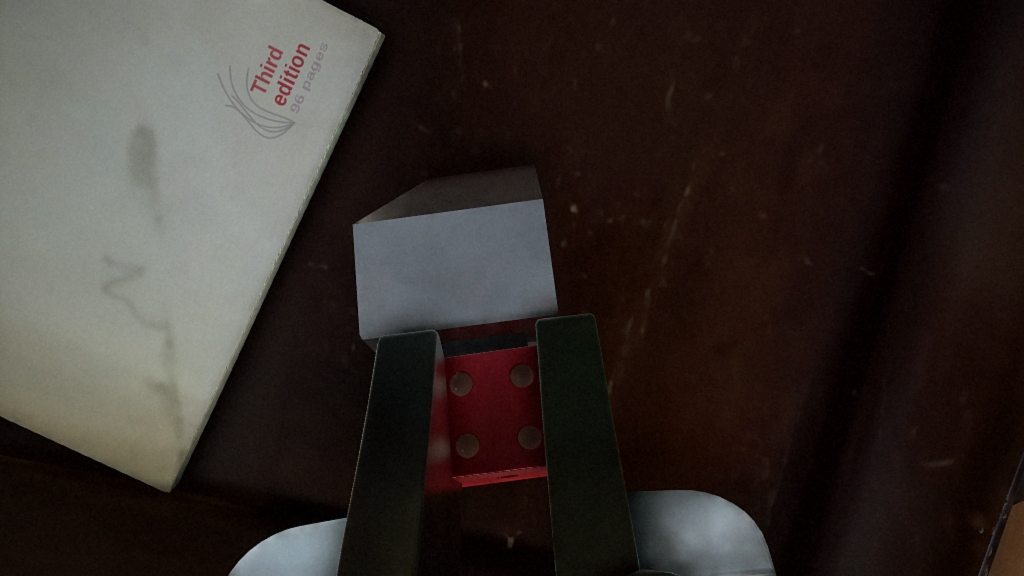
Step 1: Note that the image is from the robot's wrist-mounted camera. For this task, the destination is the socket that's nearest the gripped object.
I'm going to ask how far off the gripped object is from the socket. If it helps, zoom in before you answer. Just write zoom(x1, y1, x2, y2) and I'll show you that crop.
zoom(400, 250, 680, 530)
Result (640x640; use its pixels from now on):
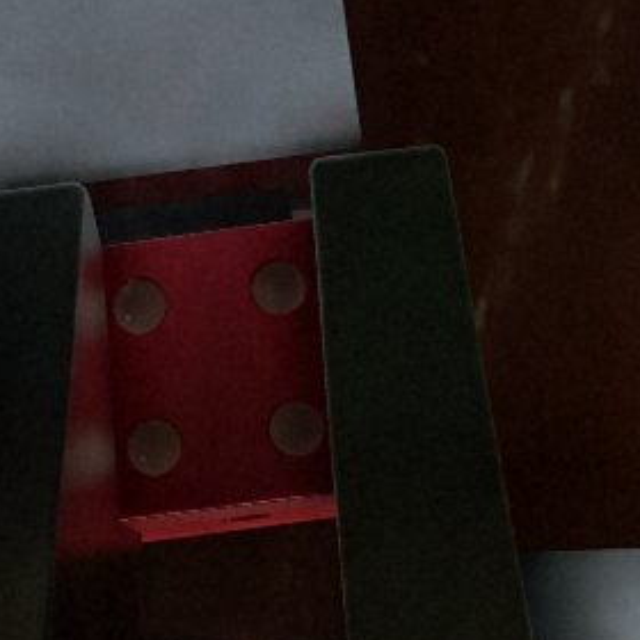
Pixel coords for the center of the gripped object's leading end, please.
(214, 258)
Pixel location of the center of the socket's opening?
(166, 235)
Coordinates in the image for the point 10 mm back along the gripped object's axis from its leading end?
(235, 432)
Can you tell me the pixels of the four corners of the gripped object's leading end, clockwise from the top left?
(66, 249), (336, 211), (346, 266), (107, 299)
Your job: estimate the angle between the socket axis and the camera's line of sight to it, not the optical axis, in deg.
76
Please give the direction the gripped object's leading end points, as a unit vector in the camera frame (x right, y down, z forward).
[-0.12, -0.95, 0.30]
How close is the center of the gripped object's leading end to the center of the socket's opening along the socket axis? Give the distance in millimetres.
3.9 mm
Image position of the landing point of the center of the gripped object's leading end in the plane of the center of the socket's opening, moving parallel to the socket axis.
(207, 192)
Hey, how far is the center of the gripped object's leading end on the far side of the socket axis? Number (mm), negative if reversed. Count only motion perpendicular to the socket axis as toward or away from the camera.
-9.3
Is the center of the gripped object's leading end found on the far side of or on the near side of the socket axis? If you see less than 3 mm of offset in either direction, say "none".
near side
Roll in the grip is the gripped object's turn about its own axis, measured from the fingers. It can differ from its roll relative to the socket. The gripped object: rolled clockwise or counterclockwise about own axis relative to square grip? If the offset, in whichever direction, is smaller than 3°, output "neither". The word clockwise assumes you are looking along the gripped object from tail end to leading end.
neither
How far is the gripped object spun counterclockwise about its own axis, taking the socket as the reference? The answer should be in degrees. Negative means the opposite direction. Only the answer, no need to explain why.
1
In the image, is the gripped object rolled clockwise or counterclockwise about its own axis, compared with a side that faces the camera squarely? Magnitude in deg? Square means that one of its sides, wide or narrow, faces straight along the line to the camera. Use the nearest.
4° counterclockwise
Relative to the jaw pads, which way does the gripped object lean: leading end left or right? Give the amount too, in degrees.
2° left
